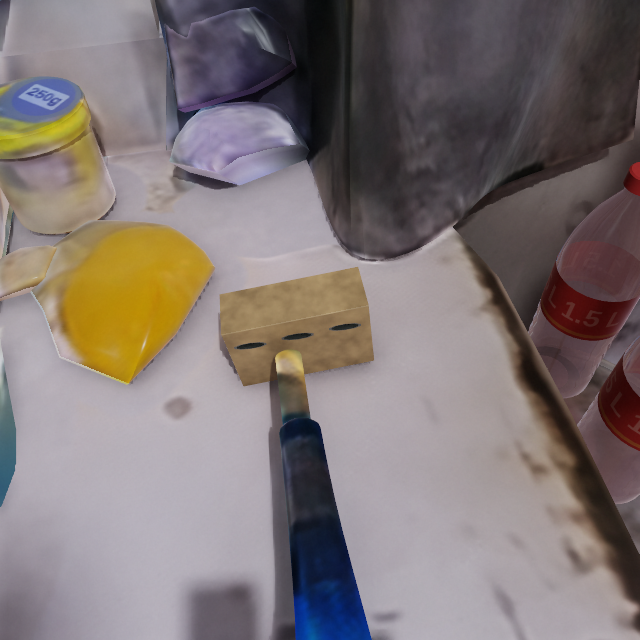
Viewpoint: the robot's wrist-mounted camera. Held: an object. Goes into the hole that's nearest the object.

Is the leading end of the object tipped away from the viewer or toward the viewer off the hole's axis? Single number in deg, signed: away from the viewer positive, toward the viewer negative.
9.4
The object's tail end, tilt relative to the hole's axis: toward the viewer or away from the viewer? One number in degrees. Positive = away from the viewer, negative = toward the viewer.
-9.4
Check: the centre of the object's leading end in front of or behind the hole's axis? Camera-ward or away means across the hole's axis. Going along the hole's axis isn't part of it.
behind
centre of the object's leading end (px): (287, 349)
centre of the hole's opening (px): (297, 336)
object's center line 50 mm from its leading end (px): (297, 426)
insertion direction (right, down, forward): [-0.14, -0.75, 0.65]
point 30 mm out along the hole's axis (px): (305, 385)
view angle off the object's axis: 42.5°
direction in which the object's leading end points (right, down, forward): [-0.13, -0.63, 0.76]
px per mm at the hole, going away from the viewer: 1.2
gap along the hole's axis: 6 mm
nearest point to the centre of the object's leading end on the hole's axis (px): (299, 345)
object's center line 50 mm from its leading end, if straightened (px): (299, 437)
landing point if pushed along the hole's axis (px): (286, 340)
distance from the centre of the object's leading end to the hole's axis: 6 mm
